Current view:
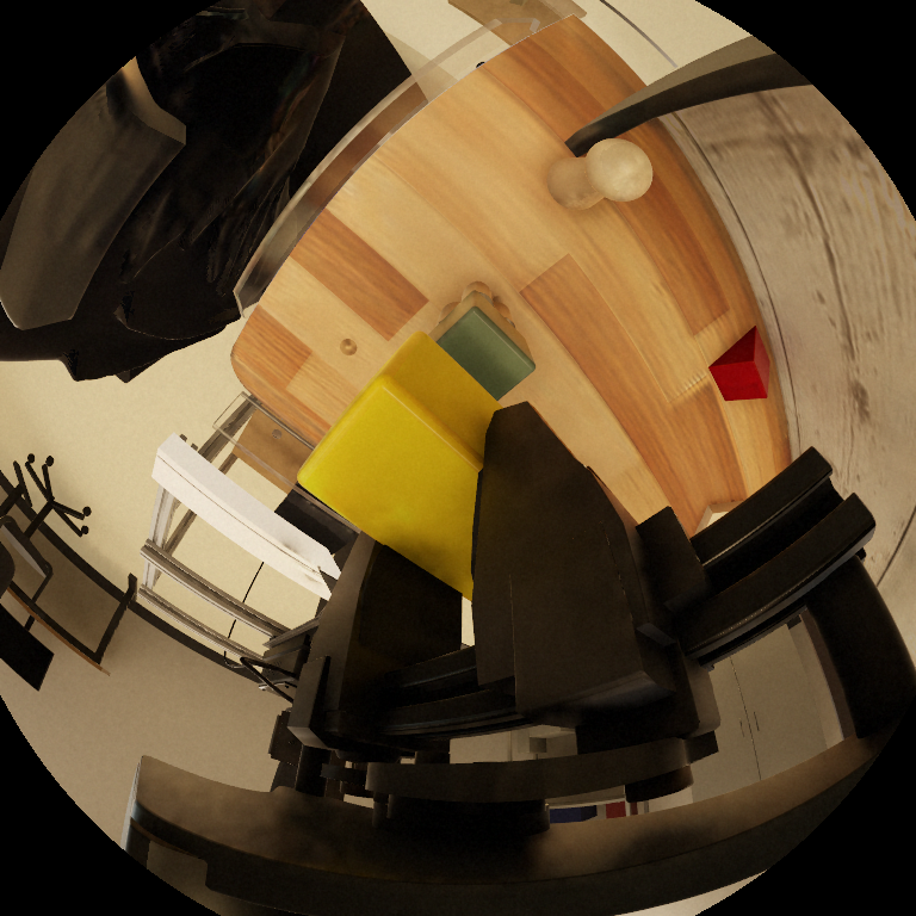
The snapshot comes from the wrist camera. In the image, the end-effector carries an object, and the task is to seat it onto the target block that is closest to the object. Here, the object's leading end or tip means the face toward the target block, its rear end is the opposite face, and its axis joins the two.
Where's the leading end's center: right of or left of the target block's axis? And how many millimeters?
Left, 0.1 mm
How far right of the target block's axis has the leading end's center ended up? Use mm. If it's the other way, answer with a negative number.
-0.1
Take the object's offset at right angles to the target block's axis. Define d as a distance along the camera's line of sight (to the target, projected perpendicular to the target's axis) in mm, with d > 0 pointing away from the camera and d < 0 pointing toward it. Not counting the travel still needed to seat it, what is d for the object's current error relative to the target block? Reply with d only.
8.7
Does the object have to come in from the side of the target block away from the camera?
Yes
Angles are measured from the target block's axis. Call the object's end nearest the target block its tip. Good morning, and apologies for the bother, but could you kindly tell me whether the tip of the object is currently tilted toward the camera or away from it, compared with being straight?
Away
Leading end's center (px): (472, 453)
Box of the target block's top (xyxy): [409, 304, 539, 423]
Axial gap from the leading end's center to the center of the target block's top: 32.4 mm
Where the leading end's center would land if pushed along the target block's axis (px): (473, 393)
